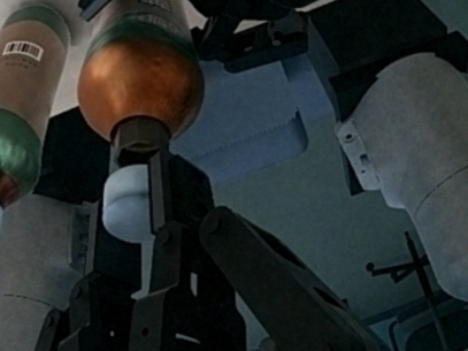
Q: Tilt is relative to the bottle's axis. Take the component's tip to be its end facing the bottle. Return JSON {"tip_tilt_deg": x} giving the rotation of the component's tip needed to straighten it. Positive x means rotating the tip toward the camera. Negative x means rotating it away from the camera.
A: {"tip_tilt_deg": 4}

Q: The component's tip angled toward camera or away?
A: away

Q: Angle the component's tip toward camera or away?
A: toward
